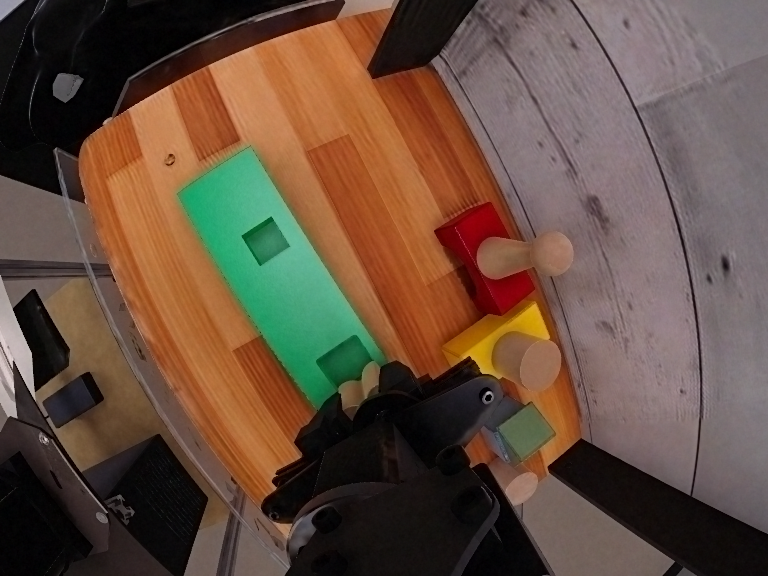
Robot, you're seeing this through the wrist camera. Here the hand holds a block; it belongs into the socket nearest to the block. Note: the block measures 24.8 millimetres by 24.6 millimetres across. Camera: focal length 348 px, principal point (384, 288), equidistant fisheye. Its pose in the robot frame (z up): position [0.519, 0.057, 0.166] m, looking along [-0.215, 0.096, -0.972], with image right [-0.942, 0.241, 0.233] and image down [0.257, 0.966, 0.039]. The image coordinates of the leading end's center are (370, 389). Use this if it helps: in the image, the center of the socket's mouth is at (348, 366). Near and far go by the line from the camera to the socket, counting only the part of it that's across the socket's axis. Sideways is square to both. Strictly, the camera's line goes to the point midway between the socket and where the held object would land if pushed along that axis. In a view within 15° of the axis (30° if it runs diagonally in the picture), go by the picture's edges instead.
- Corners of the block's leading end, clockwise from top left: (336, 387), (373, 359), (402, 389), (367, 416)
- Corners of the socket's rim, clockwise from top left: (314, 360), (355, 333), (382, 372), (342, 399)
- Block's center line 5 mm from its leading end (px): (371, 393)
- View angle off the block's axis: 29.8 degrees
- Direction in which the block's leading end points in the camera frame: [-0.14, -0.22, 0.97]
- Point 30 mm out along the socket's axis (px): (358, 384)
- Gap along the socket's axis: 4.9 mm
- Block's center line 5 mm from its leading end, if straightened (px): (371, 392)
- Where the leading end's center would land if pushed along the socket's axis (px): (368, 386)

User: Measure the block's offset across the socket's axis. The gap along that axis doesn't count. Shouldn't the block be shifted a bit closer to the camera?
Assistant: Yes

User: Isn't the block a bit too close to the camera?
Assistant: No

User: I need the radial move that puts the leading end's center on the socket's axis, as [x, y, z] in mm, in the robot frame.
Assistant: [7.2, -13.6, 0.0]

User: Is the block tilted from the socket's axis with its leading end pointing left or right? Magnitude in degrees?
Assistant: Right, 9.7 degrees

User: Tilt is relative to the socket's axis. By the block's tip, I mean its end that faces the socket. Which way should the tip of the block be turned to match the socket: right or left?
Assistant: Left

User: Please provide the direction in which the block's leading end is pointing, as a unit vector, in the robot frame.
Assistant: [-0.14, -0.15, -0.98]

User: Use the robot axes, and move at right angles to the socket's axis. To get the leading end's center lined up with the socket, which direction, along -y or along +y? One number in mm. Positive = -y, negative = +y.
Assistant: 13.6

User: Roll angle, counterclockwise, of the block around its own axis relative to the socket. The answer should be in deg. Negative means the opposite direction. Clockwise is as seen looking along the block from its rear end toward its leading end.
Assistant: 8.1

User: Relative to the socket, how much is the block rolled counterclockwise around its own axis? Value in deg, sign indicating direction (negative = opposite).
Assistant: 8.1

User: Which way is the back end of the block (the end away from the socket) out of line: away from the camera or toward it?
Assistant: Away from the camera

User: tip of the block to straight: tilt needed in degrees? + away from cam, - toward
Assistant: +6.8°

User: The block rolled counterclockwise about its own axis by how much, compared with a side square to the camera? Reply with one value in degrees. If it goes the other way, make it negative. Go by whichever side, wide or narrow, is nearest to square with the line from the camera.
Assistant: 29.8
